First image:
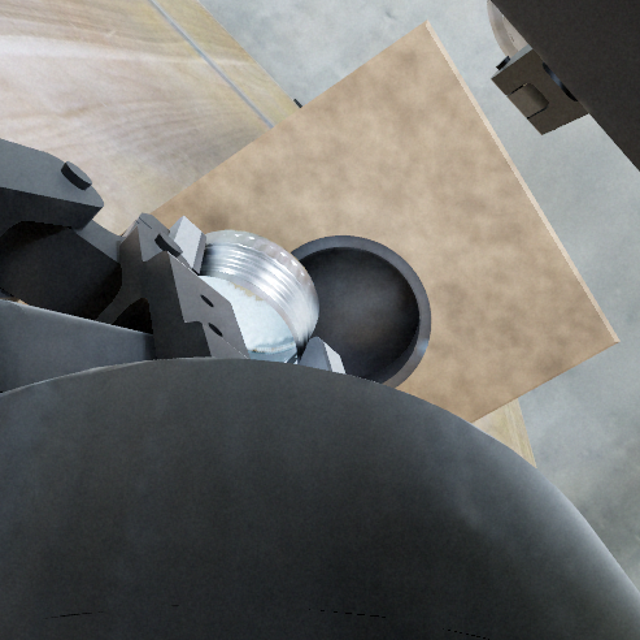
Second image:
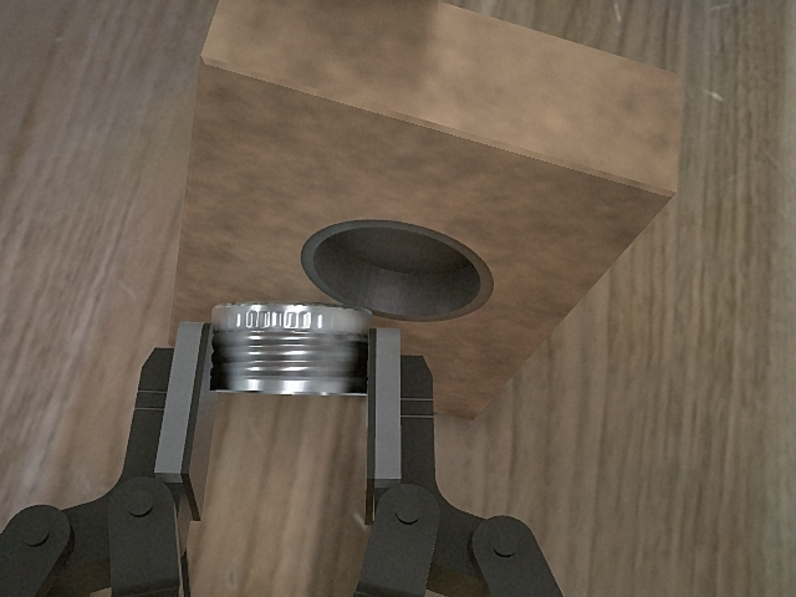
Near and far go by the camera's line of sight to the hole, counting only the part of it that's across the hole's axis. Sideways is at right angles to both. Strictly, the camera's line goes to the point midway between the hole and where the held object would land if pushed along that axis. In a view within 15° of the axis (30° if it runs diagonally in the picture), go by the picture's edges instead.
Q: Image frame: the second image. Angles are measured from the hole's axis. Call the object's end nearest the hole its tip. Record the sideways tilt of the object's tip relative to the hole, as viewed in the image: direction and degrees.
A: Left, 10°
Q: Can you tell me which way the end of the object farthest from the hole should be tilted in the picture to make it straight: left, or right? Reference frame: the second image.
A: Left
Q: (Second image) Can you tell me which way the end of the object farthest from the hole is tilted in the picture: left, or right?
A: Right
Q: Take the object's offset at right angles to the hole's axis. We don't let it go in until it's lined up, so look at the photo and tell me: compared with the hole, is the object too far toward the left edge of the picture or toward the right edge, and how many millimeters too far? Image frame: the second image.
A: Toward the left edge, 20.4 mm
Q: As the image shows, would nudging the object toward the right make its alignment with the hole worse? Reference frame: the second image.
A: No
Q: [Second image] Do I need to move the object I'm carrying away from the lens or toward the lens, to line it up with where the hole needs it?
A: I need to move it toward the lens.
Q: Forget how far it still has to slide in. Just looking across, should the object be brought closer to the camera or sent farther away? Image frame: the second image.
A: closer
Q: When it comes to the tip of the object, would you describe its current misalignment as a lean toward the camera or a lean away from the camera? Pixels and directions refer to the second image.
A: Toward
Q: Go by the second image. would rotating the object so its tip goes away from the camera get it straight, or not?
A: yes
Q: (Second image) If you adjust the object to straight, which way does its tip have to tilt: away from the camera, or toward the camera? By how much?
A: Away from the camera, 22 degrees
